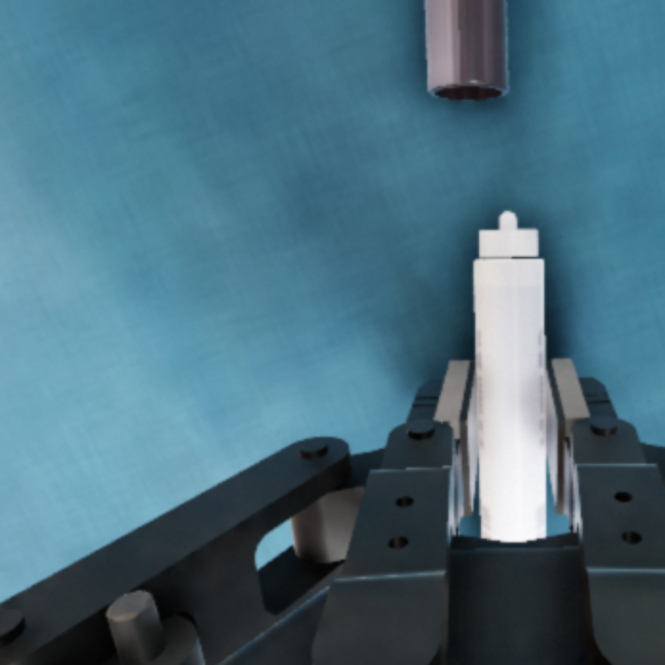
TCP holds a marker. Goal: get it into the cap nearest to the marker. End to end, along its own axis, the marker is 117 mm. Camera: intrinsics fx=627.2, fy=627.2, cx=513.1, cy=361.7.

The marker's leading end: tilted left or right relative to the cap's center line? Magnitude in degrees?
0°

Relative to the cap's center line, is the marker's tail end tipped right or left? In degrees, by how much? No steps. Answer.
0°

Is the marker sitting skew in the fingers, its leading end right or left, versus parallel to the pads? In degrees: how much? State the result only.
0°

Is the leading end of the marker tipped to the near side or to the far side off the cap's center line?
Far side

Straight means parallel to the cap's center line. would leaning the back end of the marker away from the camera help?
yes
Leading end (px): [507, 211]
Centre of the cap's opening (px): [468, 93]
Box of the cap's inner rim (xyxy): [435, 86, 502, 99]
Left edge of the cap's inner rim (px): [434, 93]
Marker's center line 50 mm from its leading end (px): [511, 416]
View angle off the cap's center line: 79°
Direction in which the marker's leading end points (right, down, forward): [-0.02, -0.98, -0.17]

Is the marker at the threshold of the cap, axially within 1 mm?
No
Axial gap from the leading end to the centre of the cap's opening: 25.9 mm
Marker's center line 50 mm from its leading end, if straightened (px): [511, 414]
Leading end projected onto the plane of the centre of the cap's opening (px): [505, 94]
